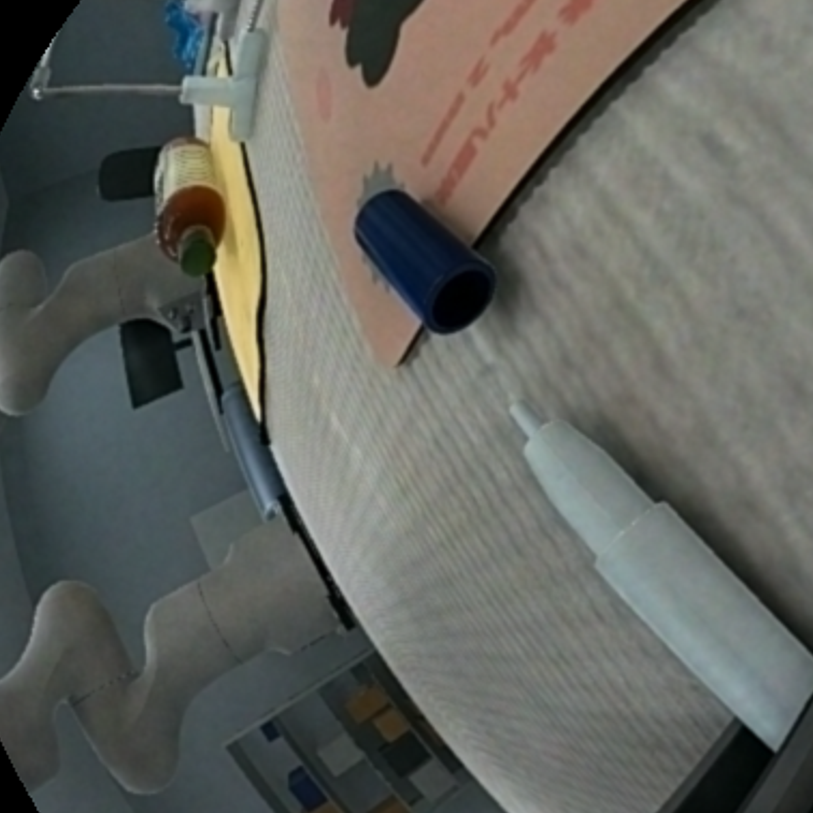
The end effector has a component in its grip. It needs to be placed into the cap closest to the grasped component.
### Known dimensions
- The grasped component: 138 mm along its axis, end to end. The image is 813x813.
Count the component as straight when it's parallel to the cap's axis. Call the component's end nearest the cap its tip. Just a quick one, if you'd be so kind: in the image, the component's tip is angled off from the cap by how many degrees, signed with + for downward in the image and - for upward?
-3°
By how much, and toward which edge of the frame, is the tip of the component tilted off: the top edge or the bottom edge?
3° toward the top edge
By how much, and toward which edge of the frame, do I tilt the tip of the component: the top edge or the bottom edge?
3° toward the bottom edge
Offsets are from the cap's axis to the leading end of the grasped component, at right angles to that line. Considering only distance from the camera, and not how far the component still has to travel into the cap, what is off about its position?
It is too far from the camera
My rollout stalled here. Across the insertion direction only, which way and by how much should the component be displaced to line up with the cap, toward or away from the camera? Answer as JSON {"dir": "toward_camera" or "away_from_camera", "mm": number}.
{"dir": "toward_camera", "mm": 5}
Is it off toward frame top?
No
